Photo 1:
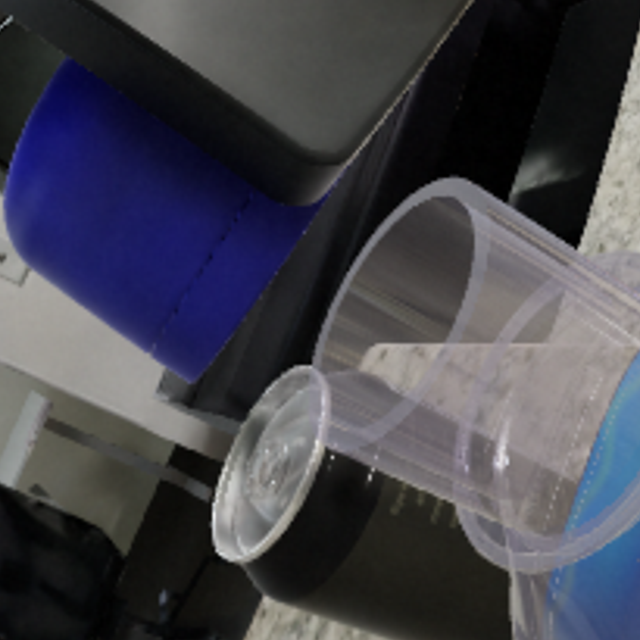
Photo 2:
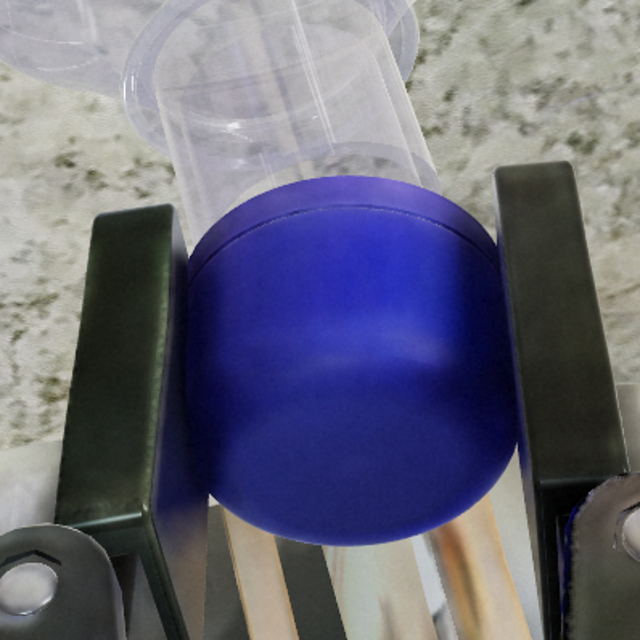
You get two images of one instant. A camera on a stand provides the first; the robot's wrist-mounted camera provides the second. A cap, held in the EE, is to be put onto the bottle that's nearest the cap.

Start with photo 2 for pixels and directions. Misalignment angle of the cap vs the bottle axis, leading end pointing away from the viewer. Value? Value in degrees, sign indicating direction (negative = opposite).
12.7
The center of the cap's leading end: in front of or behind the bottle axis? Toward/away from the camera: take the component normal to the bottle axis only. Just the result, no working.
in front
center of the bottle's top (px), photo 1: (390, 310)
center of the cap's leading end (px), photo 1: (298, 227)
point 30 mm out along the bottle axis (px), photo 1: (62, 140)
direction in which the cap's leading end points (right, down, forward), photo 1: [0.83, 0.56, 0.01]
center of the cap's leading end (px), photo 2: (343, 294)
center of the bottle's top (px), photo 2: (319, 226)
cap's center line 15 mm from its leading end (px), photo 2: (349, 417)
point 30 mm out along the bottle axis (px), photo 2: (402, 491)
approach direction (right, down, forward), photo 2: [-0.23, -0.81, 0.55]
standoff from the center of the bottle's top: 10.2 mm
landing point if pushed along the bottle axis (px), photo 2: (317, 210)
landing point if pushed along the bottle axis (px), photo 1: (399, 282)
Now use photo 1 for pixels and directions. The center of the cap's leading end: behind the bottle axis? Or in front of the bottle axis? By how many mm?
1.1 mm behind
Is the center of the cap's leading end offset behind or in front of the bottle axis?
behind
